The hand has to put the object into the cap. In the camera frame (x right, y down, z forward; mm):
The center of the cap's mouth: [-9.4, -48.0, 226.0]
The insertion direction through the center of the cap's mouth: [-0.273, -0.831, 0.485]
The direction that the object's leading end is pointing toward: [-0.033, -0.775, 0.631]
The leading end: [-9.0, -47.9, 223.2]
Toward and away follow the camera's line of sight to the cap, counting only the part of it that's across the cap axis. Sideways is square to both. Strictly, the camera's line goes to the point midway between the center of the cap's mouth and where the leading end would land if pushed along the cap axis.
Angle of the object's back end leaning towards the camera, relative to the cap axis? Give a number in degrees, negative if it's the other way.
12
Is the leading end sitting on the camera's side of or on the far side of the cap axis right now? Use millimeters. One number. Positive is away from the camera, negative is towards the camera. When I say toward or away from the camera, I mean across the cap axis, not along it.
-2
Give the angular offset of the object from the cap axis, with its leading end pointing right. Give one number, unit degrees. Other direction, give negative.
12
